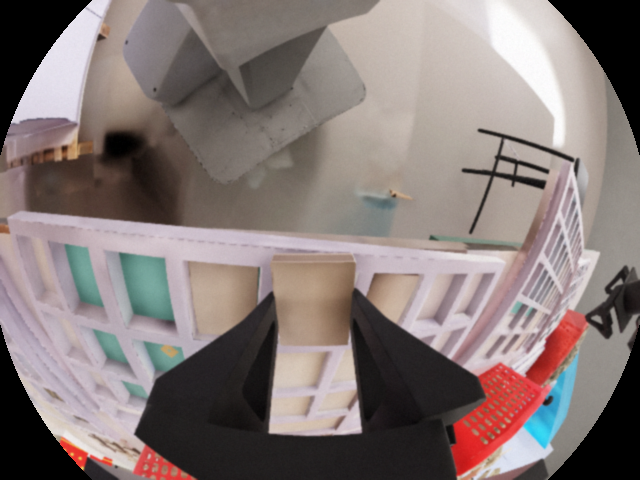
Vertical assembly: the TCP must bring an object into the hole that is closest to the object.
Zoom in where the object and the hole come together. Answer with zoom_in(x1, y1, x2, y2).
zoom_in(180, 160, 400, 380)
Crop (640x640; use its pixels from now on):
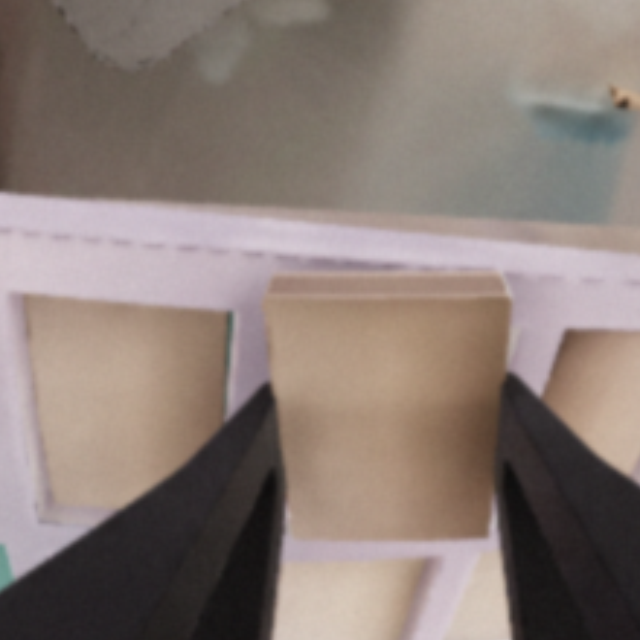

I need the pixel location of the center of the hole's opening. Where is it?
[395, 442]

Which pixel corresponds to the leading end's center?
[388, 403]

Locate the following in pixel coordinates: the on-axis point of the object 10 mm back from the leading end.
[388, 438]

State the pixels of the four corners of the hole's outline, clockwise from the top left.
[315, 315], [524, 326], [455, 530], [283, 536]

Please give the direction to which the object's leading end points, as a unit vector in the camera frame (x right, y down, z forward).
[-0.02, -0.36, 0.93]

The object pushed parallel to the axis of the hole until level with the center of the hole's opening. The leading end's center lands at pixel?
[380, 381]

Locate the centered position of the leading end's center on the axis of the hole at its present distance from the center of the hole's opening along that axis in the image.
[403, 464]

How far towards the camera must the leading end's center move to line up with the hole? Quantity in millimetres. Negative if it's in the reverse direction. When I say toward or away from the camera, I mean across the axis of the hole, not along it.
-16

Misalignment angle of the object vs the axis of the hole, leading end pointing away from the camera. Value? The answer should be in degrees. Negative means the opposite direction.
+6

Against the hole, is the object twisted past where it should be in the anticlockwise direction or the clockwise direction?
anticlockwise

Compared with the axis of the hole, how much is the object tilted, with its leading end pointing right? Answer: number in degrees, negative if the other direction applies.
+12

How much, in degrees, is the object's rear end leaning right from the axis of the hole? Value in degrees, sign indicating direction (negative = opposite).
-12
